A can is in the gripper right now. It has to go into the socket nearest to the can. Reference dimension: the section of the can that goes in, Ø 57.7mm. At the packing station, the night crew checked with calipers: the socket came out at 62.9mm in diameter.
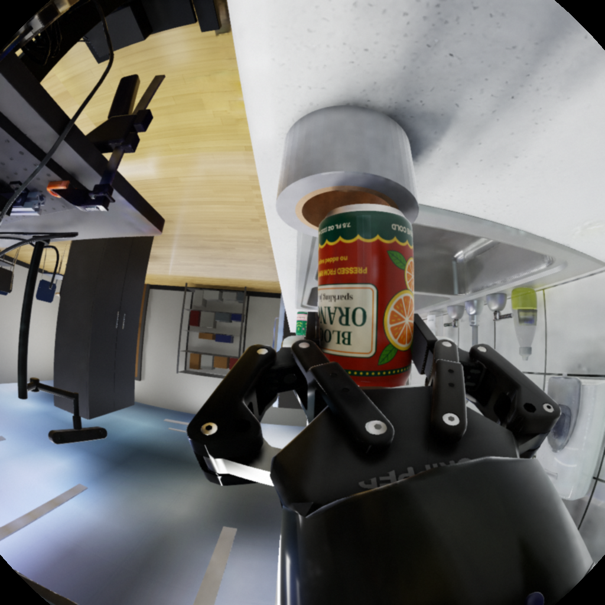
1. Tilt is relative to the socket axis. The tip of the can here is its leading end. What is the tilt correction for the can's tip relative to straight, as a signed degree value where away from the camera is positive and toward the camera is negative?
+10°
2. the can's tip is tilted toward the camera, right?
yes
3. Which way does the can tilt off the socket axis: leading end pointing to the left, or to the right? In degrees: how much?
1° left
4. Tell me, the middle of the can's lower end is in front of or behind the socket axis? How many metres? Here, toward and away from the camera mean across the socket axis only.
0.0171 m in front
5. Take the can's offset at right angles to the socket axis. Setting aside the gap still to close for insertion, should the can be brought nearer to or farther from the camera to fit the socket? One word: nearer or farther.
farther
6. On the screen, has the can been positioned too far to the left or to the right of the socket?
It has been positioned too far to the right.
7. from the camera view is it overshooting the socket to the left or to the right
to the right
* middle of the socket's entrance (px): (347, 214)
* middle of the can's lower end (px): (364, 216)
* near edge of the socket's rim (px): (345, 189)
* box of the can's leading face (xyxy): [325, 202, 404, 227]
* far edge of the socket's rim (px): (348, 233)
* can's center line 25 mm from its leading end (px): (365, 256)
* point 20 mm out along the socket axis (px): (346, 240)
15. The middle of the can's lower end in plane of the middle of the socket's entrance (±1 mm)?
no
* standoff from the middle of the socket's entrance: 0.0104 m
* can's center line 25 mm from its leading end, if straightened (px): (365, 254)
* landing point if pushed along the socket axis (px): (364, 202)
